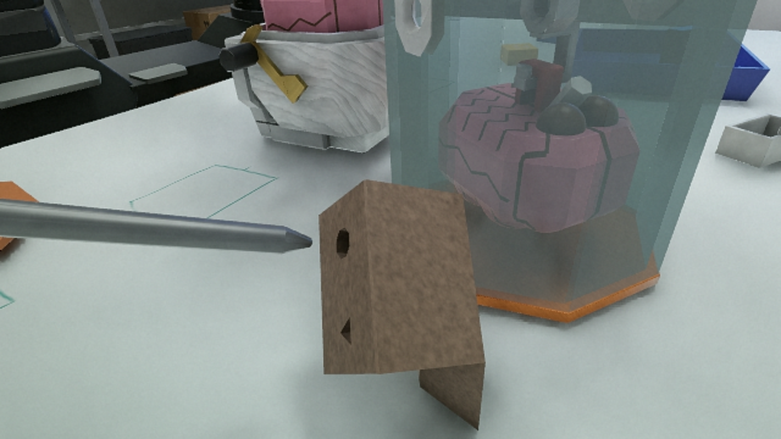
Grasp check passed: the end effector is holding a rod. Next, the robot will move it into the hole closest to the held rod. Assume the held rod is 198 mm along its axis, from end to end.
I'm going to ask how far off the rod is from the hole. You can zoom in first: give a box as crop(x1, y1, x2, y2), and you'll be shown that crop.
crop(180, 90, 410, 320)
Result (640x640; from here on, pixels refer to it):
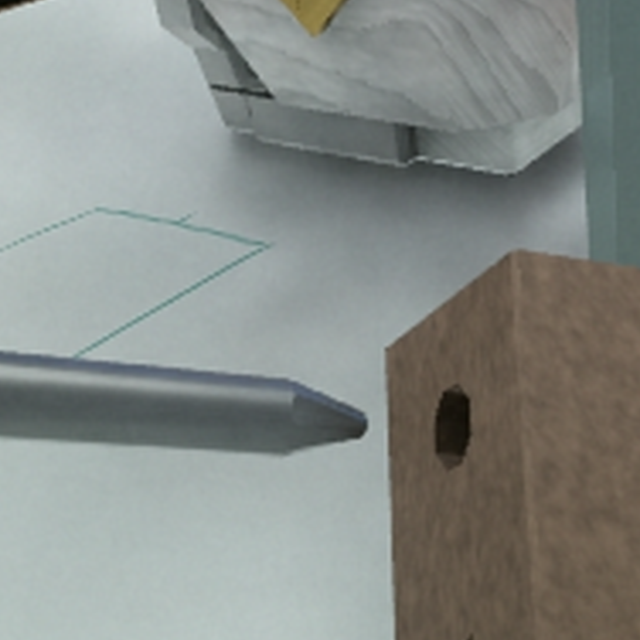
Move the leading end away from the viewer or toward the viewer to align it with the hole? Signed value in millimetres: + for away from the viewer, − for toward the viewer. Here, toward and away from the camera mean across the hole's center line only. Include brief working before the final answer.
Leading end at [365, 425], hole at [452, 427]
Gap along the axis ≈ 6.4 mm
Pushed straight in, it lands at [436, 429]
Its miss has a component of 15.8 px away from the viewer
Scale that way ≈ 4.97 px/mm
Offset = 15.8 / 4.97 = 3.2 mm
Final answer: -3.2
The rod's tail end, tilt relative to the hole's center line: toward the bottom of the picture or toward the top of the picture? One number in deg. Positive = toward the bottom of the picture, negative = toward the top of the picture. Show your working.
Leading end at [365, 425]
20 mm back along its center line: [111, 404]
If it were straight, that would be at [111, 408]
The difference has a component of 4.0 px toward the top of the picture
At about 13.41 px/mm, that's 4.0 / 13.41 = 0.3 mm
Its tail end leans asin(0.3 / 20) = 1° that way, so its leading end points toward the bottom of the picture
Final answer: -1
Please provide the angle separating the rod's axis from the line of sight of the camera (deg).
70
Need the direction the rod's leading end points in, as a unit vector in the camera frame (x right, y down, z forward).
[0.86, 0.10, 0.50]
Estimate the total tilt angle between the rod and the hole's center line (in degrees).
1
